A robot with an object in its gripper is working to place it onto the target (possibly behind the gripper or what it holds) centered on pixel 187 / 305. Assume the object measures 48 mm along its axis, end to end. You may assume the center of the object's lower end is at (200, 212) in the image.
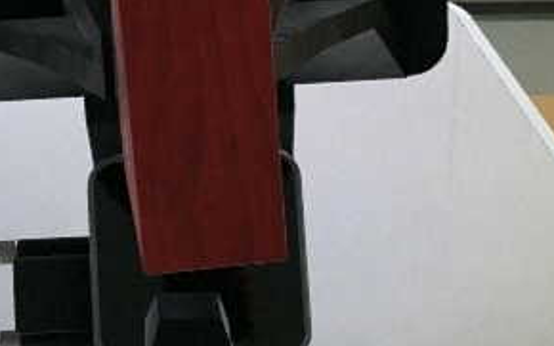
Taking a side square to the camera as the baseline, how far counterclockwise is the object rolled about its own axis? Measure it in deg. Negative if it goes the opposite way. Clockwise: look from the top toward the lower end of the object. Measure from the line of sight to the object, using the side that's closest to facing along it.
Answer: 4
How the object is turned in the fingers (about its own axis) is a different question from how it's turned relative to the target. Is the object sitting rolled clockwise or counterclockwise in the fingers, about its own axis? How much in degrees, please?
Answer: counterclockwise, 5°
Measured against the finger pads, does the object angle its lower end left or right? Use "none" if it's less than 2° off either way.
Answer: none
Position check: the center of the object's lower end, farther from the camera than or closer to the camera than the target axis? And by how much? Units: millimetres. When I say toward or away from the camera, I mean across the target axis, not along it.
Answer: farther, 5.3 mm
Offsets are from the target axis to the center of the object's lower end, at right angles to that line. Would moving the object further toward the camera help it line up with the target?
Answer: Yes
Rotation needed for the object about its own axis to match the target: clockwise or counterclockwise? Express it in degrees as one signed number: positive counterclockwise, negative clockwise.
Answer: -7
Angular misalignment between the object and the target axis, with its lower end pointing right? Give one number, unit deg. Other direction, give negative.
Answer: 5
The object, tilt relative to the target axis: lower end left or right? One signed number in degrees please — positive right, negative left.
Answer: 5
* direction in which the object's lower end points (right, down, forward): [0.11, 0.95, 0.30]
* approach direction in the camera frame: [0.03, 0.95, 0.32]
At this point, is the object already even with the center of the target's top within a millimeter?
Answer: no
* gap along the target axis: 12.1 mm
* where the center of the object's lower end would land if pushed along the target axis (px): (199, 289)
